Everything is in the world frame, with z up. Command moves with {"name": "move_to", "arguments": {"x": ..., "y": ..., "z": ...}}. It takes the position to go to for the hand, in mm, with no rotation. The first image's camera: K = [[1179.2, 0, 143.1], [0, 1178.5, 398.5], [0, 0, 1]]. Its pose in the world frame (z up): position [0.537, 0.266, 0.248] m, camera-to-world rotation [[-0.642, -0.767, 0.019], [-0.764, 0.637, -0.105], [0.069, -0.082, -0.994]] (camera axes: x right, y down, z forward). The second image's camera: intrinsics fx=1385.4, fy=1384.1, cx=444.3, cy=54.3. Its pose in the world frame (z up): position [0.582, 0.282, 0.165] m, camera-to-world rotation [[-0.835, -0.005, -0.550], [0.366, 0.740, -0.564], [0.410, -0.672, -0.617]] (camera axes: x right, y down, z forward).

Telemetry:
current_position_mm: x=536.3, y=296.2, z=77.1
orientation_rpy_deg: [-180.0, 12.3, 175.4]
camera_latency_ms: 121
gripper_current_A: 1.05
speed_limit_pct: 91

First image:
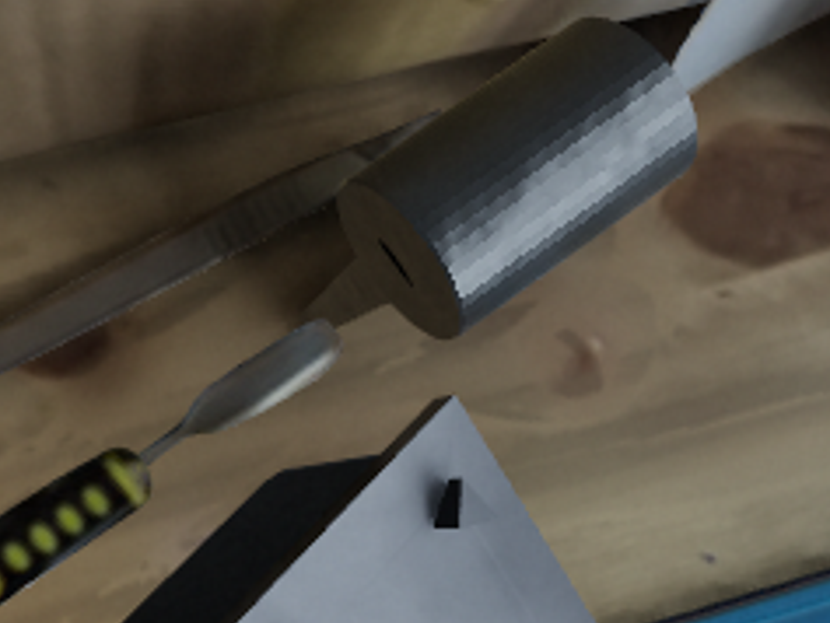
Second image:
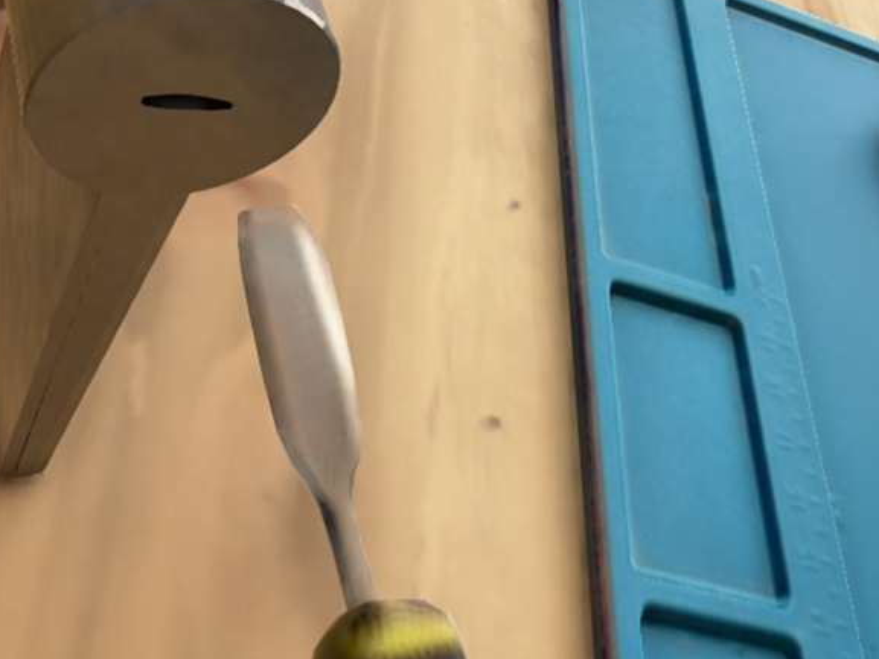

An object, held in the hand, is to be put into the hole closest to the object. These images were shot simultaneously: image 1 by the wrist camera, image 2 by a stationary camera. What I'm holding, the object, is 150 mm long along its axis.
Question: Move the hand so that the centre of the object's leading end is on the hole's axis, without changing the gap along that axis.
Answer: {"name": "move_to", "arguments": {"x": 539.4, "y": 296.0, "z": 73.3}}
